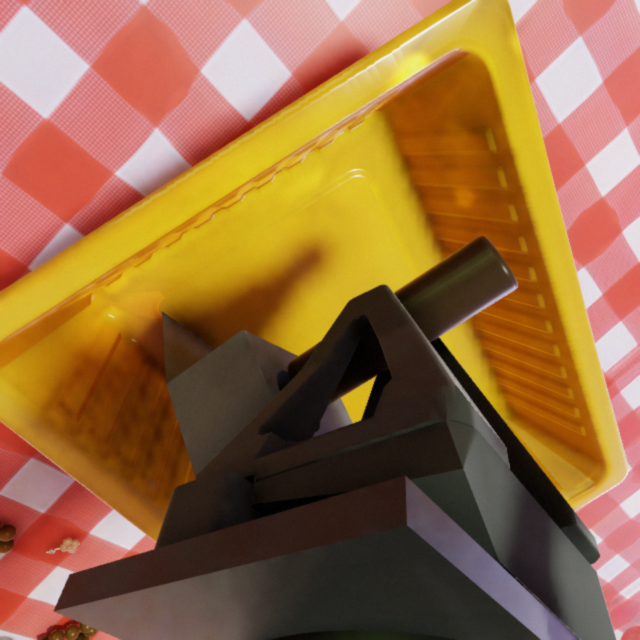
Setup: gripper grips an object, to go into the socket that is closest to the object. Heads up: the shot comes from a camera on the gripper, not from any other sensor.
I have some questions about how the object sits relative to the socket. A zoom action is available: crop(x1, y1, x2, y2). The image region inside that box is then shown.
crop(180, 230, 450, 500)
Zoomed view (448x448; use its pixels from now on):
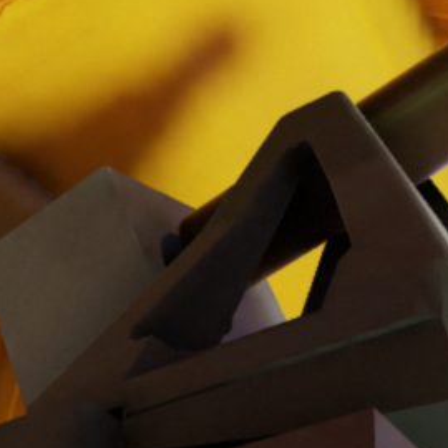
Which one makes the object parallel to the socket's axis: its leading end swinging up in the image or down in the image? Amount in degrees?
1° down
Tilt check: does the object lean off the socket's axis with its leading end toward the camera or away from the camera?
away
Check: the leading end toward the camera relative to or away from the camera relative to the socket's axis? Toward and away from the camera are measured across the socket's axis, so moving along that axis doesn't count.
away
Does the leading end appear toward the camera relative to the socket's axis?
no
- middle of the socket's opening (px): [197, 282]
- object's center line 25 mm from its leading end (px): [307, 194]
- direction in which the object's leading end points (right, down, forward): [-0.80, 0.54, 0.27]
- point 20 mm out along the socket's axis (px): [279, 229]
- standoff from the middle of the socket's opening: 3 mm
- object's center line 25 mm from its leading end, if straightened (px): [307, 192]
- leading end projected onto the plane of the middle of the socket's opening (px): [192, 268]
